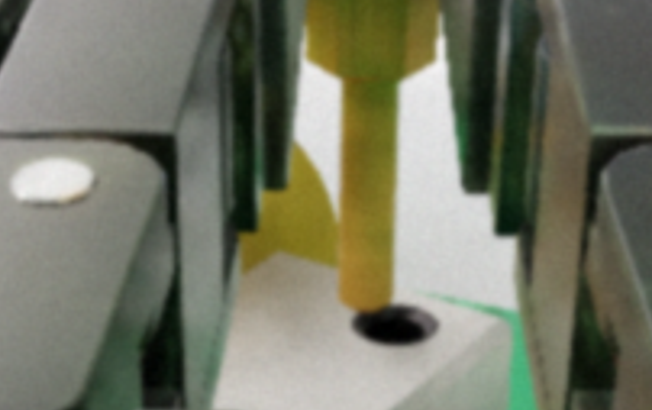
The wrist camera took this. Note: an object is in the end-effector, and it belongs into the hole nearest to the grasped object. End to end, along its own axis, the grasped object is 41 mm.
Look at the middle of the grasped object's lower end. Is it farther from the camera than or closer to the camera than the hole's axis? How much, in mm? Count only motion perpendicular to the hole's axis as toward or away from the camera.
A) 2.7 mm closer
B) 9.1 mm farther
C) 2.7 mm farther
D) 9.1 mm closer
A
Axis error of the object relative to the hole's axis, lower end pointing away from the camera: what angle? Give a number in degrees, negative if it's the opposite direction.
-2
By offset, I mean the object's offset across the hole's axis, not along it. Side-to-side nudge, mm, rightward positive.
2.7 mm
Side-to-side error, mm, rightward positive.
-2.7 mm
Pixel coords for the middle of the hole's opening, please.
[394, 324]
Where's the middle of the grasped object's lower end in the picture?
[365, 304]
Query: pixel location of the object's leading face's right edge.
[393, 305]
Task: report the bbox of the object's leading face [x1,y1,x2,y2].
[337, 292, 393, 317]
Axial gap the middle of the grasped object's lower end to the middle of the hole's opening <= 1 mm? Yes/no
no
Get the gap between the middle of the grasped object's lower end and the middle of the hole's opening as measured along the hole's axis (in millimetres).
3.4
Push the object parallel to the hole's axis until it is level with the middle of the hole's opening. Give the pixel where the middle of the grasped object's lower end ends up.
[364, 337]
